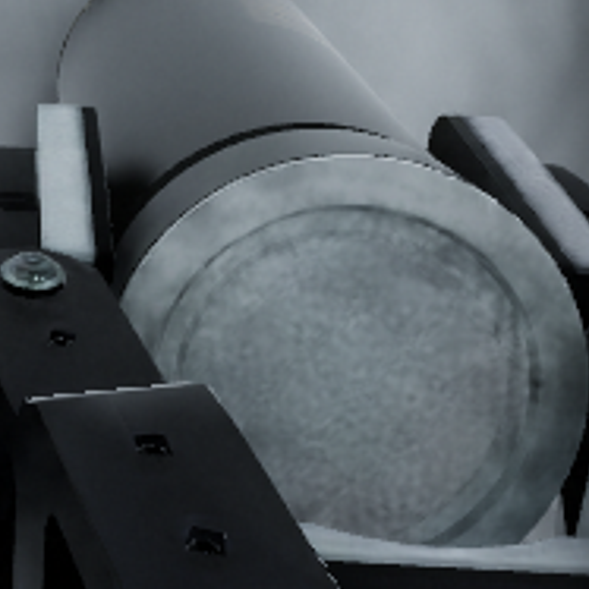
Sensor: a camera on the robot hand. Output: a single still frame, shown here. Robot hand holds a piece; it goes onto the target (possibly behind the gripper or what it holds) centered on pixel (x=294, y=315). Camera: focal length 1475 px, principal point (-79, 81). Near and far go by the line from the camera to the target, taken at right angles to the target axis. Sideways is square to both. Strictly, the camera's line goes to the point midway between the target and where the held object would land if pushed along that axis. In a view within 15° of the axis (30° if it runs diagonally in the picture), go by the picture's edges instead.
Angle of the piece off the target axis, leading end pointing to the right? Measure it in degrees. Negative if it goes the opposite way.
-3

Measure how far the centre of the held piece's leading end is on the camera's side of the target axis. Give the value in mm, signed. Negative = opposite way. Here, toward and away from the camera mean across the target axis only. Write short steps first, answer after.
Leading end at (311, 344), target at (294, 315)
Gap along the axis ≈ 10.8 mm
Pushed straight on, it lands at (290, 296)
Its miss has a component of 19.3 px nearer to the camera
Scale that way ≈ 9.22 px/mm
Offset = 19.3 / 9.22 = 2.1 mm
=> 2.1

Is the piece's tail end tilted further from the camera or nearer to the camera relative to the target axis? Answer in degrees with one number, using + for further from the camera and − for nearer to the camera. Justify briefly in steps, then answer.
If it were straight, the piece would be seen about 28° from end-on
It's seen about 21° from end-on
Its tail end leans 28 - 21 = 7° nearer to the camera, so its leading end points further from the camera
=> -7
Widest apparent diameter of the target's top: 412 px
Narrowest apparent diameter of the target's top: 369 px
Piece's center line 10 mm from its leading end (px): (334, 380)
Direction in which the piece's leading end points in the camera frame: [0.06, -0.14, 0.99]
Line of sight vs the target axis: 26°
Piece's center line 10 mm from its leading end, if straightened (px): (334, 394)
